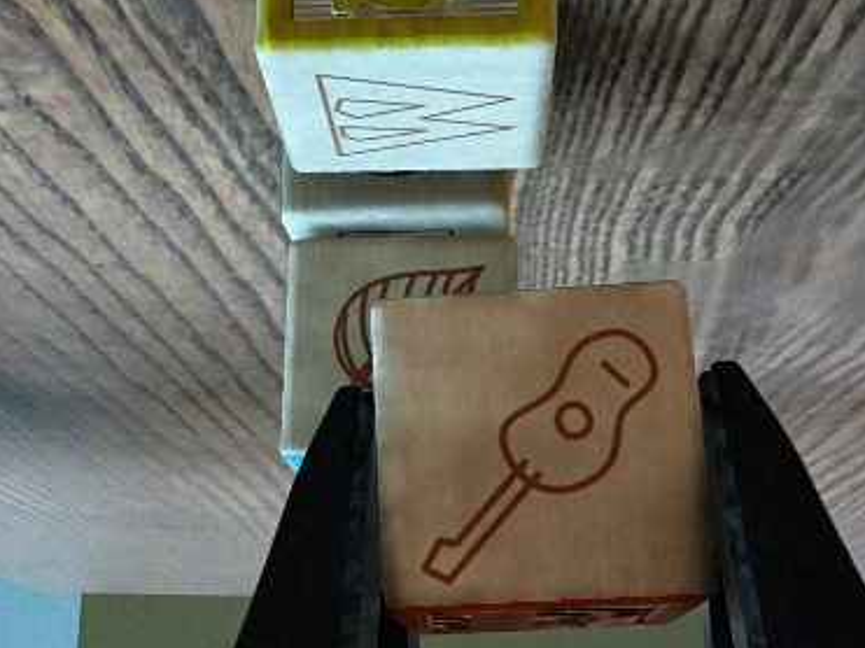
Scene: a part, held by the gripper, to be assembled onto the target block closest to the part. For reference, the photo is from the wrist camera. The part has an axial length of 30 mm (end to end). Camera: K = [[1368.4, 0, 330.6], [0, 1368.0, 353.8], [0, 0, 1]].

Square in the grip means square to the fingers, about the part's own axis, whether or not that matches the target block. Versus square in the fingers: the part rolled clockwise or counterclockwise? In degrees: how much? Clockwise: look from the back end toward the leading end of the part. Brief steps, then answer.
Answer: Across its leading end, its midline runs from (379, 339) to (666, 321)
Square in the fingers, that would run from (380, 343) to (667, 317)
So it's rolled about 5° clockwise
Final answer: clockwise, 5°
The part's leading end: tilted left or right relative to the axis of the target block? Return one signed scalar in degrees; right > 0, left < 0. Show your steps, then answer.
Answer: Leading end at (521, 330)
20 mm back along its center line: (536, 520)
If it were straight, that would be at (523, 520)
The difference has a component of 12.5 px right
At about 10.03 px/mm, that's 12.5 / 10.03 = 1.2 mm
Its back end leans asin(1.2 / 20) = 3° that way, so its leading end points left
Final answer: -3
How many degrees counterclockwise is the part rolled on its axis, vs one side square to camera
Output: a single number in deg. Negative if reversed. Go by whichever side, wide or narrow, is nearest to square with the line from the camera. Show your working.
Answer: Across its leading end, its midline runs from (379, 339) to (666, 321)
Square to the camera, that would run from (380, 341) to (667, 319)
So it's rolled about 3° clockwise
Final answer: -3
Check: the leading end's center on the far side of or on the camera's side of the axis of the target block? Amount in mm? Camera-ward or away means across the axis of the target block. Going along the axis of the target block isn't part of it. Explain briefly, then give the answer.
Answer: Leading end at (521, 330), target block at (410, 118)
Gap along the axis ≈ 23.0 mm
Pushed straight on, it lands at (519, 129)
Its miss has a component of 13.2 px away from the camera
Scale that way ≈ 4.05 px/mm
Offset = 13.2 / 4.05 = 3.3 mm
Final answer: far side, 3.3 mm
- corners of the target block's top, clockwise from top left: (251, 54), (558, 45), (544, 172), (291, 176)
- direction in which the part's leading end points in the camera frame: [-0.03, -0.96, 0.28]
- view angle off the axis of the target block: 64°
